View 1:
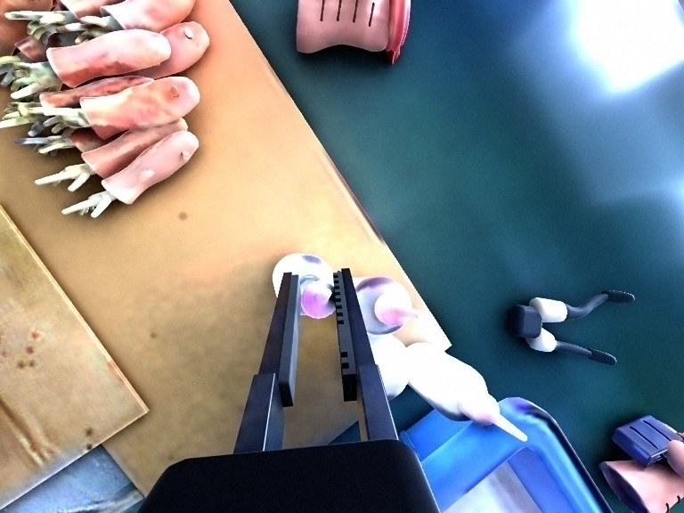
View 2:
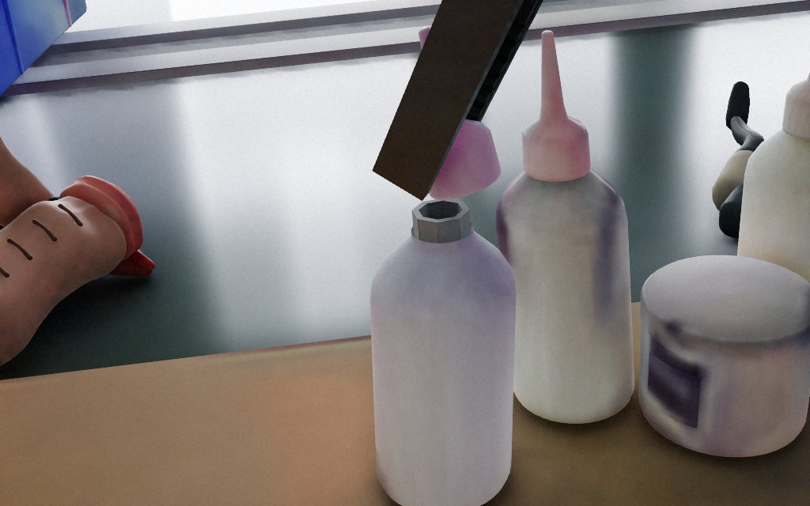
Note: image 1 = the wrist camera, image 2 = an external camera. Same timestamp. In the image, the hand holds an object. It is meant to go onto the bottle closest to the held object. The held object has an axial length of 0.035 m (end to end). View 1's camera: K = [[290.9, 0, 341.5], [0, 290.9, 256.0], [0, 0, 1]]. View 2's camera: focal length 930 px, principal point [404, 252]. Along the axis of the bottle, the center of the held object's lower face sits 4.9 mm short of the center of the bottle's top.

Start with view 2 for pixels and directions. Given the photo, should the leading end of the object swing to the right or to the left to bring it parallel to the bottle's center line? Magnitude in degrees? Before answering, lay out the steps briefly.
Leading end at [465, 185]
30 mm back along its center line: [429, 52]
If it were straight, that would be at [457, 51]
The difference has a component of 28.8 px to the left
At about 4.86 px/mm, that's 28.8 / 4.86 = 5.9 mm
Its rear end leans asin(5.9 / 30) = 11° that way, so its leading end points to the right
Answer: left, 11°
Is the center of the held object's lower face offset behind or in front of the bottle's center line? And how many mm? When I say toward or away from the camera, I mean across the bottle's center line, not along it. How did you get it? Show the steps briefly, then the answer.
Leading end at [465, 185], bottle at [440, 209]
Gap along the axis ≈ 4.9 mm
Pushed straight on, it lands at [466, 205]
Its miss has a component of 1.9 px away from the viewer
Scale that way ≈ 1.94 px/mm
Offset = 1.9 / 1.94 = 1.0 mm
Answer: behind, 1.0 mm
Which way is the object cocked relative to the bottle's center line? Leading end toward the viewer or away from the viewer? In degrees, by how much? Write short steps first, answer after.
If it were straight, the object would be seen about 66° from end-on
It's seen about 74° from end-on
Its rear end leans 74 - 66 = 8° away from the viewer, so its leading end points toward the viewer
Answer: toward, 8°
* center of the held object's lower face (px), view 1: [317, 300]
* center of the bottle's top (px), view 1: [309, 289]
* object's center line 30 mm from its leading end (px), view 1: [325, 293]
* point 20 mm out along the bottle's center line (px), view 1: [311, 295]
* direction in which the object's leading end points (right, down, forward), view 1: [-0.17, 0.23, 0.96]
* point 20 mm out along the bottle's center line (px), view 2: [434, 124]
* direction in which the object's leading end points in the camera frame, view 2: [0.28, 0.90, 0.33]
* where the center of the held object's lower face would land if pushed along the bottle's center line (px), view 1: [317, 299]
